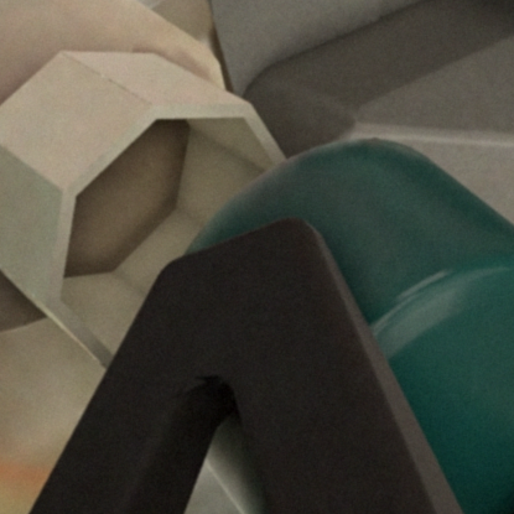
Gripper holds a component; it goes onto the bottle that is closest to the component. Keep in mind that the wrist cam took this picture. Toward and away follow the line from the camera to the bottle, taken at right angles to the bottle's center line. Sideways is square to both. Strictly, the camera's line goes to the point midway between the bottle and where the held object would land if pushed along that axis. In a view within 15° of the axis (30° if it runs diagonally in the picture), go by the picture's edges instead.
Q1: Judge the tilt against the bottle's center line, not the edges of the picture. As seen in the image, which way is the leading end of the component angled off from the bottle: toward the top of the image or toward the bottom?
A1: top

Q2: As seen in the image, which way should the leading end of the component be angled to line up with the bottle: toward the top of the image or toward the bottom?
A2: bottom

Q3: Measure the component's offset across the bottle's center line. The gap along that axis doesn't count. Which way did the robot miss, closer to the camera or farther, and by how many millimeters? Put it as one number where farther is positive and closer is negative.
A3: +9 mm

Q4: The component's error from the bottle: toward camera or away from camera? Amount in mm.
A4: Away from camera, 9 mm.
